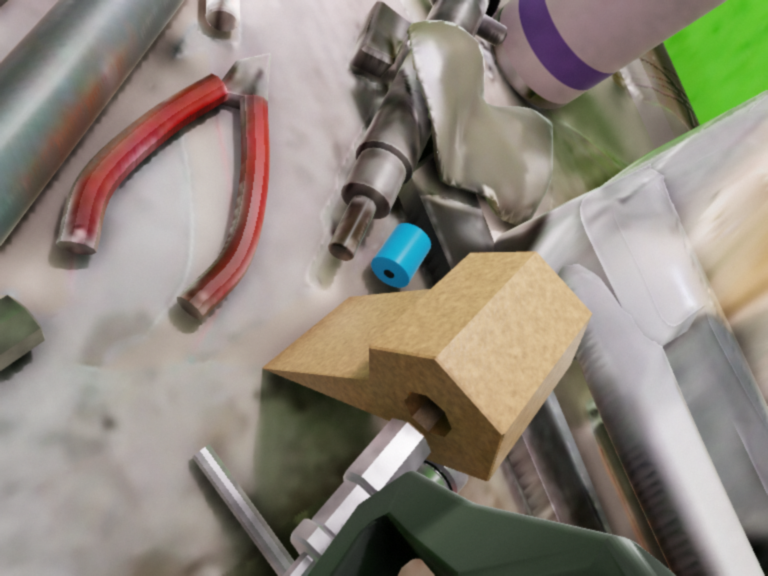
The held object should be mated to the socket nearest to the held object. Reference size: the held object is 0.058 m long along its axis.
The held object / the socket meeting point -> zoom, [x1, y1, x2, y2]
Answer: [260, 306, 530, 576]
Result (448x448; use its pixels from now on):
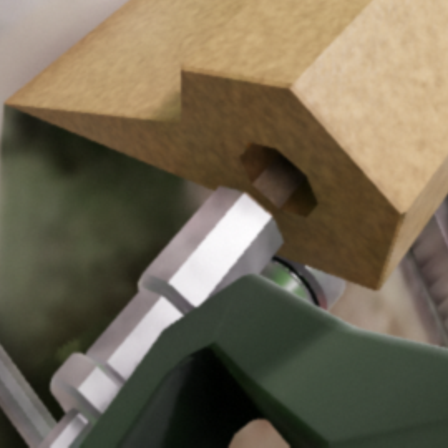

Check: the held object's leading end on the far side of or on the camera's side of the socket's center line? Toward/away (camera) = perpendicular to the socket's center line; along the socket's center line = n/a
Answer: Far side

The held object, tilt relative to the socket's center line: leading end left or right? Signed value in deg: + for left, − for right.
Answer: +1

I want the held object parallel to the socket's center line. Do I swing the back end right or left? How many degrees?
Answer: Left, 1°
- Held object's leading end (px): (249, 216)
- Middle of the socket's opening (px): (277, 179)
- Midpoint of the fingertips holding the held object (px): (217, 313)
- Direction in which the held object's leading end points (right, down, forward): [0.61, -0.55, 0.57]
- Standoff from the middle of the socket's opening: 5.4 mm
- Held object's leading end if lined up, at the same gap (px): (254, 206)
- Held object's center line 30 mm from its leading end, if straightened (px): (99, 388)
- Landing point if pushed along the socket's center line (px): (272, 190)
